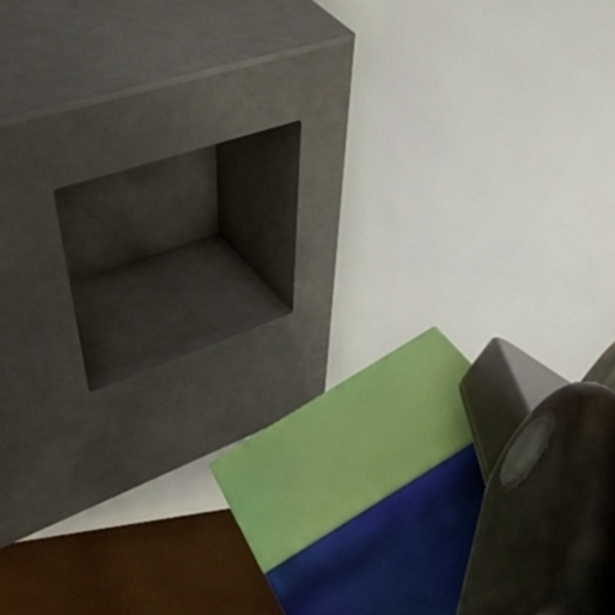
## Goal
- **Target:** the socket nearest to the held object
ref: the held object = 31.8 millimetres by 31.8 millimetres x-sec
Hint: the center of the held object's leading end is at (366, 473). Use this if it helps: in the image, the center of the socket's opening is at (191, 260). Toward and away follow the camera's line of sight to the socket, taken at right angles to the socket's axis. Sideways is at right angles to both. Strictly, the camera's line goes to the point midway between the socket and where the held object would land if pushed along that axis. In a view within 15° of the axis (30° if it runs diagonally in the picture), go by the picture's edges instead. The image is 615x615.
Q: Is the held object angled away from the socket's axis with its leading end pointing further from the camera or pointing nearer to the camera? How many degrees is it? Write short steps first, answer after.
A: If it were straight, the held object would be seen about 62° from end-on
It's seen about 47° from end-on
Its back end leans 62 - 47 = 15° nearer to the camera, so its leading end points further from the camera
Answer: 15 degrees further
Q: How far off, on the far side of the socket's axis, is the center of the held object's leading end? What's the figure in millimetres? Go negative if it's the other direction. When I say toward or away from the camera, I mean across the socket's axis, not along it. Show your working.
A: Leading end at (366, 473), socket at (191, 260)
Gap along the axis ≈ 33.7 mm
Pushed straight in, it lands at (233, 320)
Its miss has a component of 72.5 px further from the camera
Scale that way ≈ 4.86 px/mm
Offset = 72.5 / 4.86 = 14.9 mm
Answer: 14.9
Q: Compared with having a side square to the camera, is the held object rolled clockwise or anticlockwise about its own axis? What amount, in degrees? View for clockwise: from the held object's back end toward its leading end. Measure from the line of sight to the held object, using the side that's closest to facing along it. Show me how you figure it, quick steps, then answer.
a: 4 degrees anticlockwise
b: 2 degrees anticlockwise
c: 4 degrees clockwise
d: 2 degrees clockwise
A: Across its leading end, its midline runs from (261, 538) to (468, 409)
Square to the camera, that would run from (265, 543) to (465, 403)
So it's rolled about 4° clockwise
Answer: c
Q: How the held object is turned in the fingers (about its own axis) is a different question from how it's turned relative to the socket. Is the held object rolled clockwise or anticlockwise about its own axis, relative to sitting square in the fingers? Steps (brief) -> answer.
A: Across its leading end, its midline runs from (261, 538) to (468, 409)
Square in the fingers, that would run from (300, 563) to (436, 376)
So it's rolled about 31° clockwise
Answer: clockwise
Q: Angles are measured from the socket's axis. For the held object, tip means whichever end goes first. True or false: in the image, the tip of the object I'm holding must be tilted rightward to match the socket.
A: False
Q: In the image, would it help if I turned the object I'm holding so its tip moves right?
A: No
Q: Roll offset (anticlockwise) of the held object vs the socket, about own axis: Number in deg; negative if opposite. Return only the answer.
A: 20
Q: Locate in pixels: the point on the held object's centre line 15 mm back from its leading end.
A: (418, 547)
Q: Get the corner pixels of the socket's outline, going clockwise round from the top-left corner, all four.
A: (52, 189), (301, 119), (292, 312), (89, 392)
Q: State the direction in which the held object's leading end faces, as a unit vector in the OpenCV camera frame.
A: [-0.44, -0.56, 0.70]
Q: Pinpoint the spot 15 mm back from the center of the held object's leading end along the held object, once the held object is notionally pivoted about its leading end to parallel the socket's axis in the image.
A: (437, 554)
